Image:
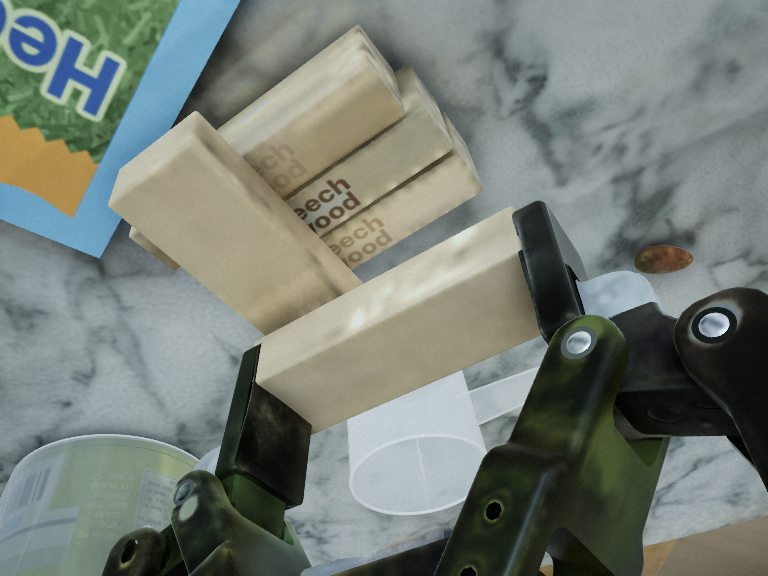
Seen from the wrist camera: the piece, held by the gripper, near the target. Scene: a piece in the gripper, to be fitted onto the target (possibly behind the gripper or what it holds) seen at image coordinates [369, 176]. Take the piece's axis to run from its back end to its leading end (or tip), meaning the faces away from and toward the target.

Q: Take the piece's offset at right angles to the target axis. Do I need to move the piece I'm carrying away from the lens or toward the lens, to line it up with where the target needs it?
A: I need to move it toward the lens.
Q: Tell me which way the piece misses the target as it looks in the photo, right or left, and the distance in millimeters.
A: Right, 1.5 millimeters
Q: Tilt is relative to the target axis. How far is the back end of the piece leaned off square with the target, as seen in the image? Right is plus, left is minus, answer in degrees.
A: -7°
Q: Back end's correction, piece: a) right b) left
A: a
